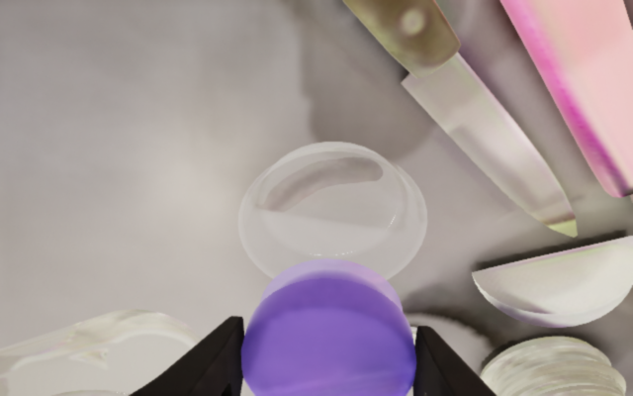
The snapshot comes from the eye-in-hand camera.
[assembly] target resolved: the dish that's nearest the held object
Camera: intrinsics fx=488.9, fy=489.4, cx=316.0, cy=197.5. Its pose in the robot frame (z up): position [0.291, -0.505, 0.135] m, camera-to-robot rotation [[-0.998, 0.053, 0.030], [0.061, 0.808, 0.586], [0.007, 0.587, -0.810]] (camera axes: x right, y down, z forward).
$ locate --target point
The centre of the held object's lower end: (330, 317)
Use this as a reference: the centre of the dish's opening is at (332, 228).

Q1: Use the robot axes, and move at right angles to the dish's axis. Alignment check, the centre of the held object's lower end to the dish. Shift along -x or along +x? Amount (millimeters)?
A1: 1.8 mm -x
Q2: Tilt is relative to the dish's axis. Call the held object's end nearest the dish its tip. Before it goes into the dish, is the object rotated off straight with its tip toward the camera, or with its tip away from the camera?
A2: It's rotated with its tip away from the camera.
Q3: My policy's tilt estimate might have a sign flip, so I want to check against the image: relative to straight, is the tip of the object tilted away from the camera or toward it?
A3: The tip is tilted away from the camera.
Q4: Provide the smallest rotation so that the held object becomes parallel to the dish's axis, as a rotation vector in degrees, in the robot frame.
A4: [-8, -3, 0]
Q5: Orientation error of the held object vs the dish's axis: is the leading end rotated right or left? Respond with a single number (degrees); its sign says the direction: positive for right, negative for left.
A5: 4
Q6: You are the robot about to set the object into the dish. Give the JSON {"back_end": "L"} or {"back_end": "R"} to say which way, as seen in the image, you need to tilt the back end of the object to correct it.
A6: {"back_end": "R"}
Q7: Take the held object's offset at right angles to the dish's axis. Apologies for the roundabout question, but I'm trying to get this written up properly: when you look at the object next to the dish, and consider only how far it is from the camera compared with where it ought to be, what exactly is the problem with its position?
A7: It's too far from the camera
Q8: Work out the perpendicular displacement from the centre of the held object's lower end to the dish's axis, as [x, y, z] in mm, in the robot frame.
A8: [-1.8, -0.7, 0.0]
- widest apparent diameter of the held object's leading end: 144 px
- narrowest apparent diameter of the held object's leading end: 109 px
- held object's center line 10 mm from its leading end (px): (328, 345)
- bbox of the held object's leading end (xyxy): [258, 259, 402, 367]
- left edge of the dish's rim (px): (243, 232)
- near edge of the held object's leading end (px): (327, 257)
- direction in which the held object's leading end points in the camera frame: [0.06, -0.47, 0.88]
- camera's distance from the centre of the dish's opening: 15.6 cm
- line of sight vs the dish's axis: 40°
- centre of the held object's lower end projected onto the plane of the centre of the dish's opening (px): (326, 230)
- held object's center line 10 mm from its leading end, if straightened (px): (331, 349)
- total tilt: 9°
